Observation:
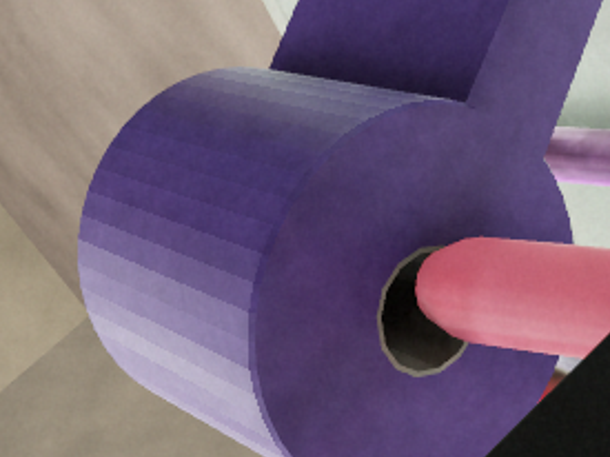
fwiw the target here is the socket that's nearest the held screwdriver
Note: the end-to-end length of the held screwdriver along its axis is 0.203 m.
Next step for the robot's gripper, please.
Tilt the held screwdriver's tail end 8° down in the image and 3° closer to the camera, pivoting on its leading end. Shift the held screwdriver 2.7 mm down in the image and 1.1 mm farther from the camera. Then push it straight in.
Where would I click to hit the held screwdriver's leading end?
(440, 285)
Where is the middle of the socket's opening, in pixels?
(430, 311)
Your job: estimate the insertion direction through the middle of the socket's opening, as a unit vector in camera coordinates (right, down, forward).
[-0.64, -0.27, 0.72]
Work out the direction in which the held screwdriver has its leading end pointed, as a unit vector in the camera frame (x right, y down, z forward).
[-0.71, -0.15, 0.68]
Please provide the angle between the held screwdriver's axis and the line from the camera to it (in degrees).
45°
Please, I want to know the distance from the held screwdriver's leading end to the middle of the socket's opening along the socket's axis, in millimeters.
1.4 mm
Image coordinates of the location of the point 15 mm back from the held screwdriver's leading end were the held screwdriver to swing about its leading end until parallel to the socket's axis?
(547, 321)
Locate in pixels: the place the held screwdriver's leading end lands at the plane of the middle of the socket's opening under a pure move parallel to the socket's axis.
(431, 282)
